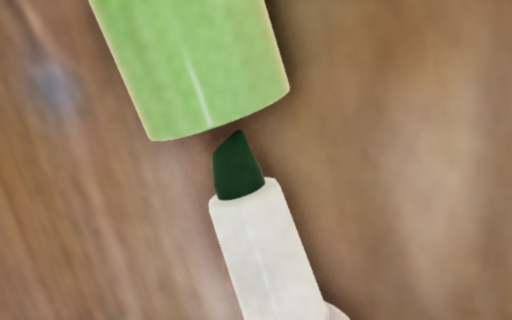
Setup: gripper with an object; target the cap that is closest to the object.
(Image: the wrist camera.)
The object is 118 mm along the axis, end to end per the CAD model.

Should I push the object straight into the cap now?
Yes. It's lined up and straight, so guide it straight in.
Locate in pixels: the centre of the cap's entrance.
(219, 113)
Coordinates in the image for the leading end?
(228, 131)
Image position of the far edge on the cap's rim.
(217, 105)
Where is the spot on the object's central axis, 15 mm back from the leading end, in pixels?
(272, 259)
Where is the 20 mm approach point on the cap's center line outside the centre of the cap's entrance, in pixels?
(279, 277)
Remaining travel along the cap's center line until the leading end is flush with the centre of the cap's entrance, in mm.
2 mm
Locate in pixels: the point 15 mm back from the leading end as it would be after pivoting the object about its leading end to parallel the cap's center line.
(274, 258)
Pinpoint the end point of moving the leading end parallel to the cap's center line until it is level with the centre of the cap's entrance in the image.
(222, 115)
